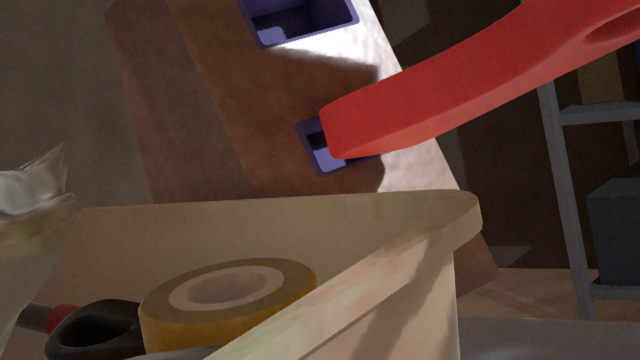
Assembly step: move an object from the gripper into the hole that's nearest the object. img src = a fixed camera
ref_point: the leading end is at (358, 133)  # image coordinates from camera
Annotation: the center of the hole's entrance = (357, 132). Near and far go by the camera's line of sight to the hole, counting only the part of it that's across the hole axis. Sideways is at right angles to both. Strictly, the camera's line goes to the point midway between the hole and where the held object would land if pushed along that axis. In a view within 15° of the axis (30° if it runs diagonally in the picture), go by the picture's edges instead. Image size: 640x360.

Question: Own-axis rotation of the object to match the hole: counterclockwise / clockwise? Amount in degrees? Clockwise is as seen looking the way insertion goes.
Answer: 8 deg counterclockwise

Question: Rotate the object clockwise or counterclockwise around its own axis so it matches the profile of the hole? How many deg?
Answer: 8 deg counterclockwise

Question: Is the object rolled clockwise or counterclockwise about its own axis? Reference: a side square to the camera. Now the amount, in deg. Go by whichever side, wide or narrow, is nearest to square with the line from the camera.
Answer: 15 deg clockwise

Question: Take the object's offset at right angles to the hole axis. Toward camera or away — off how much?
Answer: 5 mm toward the camera.

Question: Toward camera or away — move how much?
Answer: 5 mm away from the camera.
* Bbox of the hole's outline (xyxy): [300, 94, 411, 173]
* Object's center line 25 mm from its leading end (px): (408, 107)
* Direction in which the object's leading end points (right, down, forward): [-0.54, 0.26, 0.80]
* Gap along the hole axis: 0.006 m
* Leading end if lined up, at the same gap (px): (367, 125)
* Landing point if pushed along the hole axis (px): (348, 140)
